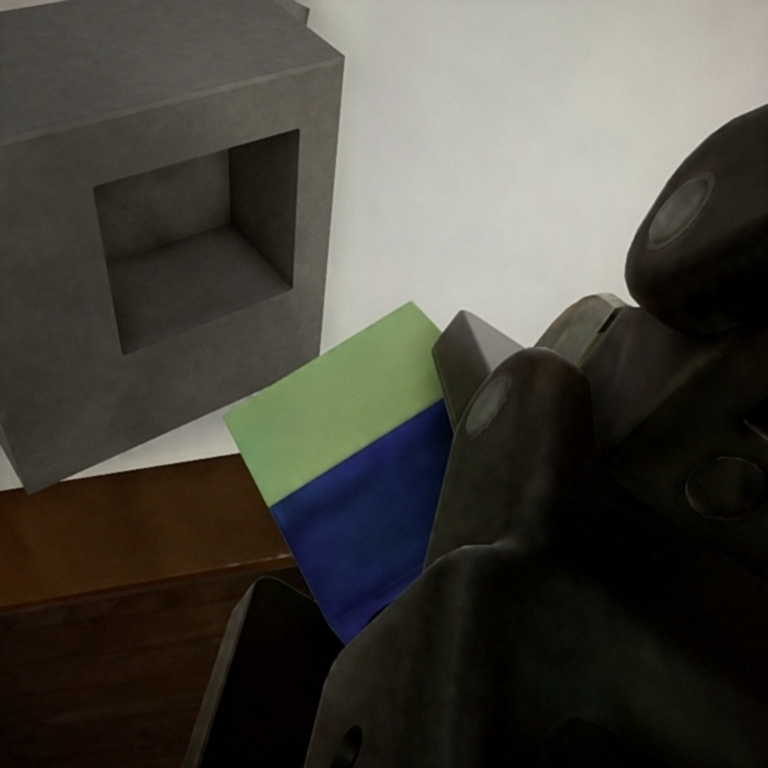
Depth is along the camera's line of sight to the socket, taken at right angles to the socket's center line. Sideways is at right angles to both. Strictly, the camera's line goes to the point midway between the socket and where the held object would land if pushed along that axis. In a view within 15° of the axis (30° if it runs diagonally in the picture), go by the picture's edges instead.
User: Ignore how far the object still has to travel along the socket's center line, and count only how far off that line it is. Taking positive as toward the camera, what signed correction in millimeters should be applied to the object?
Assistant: +14.9 mm
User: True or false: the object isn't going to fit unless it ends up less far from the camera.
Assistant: True
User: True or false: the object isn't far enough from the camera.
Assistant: False
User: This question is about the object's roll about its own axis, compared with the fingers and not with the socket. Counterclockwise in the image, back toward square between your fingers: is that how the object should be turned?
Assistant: Yes
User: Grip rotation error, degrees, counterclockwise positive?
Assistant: -30.8°
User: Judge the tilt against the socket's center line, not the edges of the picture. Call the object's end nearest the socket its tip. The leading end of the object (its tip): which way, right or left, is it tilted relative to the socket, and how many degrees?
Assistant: Right, 4.4°
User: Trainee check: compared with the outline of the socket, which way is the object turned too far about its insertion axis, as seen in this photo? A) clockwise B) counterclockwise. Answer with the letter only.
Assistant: B
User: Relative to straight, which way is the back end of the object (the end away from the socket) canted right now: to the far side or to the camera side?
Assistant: Camera side
